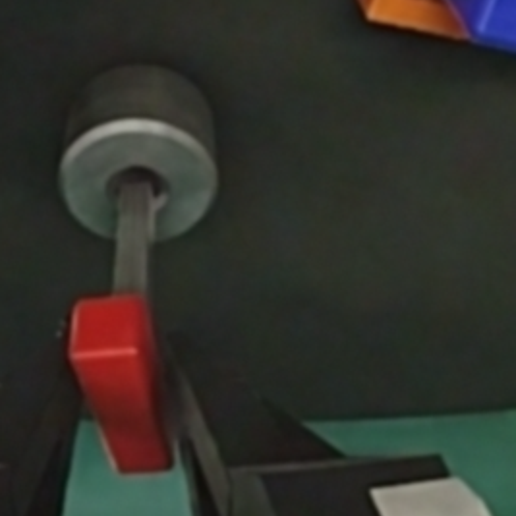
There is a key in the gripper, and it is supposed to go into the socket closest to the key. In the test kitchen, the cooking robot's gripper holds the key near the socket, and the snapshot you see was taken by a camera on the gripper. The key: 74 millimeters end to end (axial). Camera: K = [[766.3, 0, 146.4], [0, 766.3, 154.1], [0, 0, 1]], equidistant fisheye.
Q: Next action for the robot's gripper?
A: It's lined up and straight, so guide it straight in.
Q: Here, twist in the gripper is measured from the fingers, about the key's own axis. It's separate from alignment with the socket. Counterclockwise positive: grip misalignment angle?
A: +9.6°
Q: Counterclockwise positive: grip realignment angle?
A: -9.6°
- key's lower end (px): [138, 193]
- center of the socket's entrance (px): [137, 190]
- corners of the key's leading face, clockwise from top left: [120, 183], [150, 180], [154, 202], [126, 205]
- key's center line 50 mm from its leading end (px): [131, 334]
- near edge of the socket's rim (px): [138, 166]
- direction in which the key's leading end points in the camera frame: [0.02, -0.60, 0.80]
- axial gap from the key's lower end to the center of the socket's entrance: 1.0 mm
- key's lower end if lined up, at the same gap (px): [137, 192]
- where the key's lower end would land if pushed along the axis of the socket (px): [138, 190]
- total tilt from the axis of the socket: 0.9 degrees
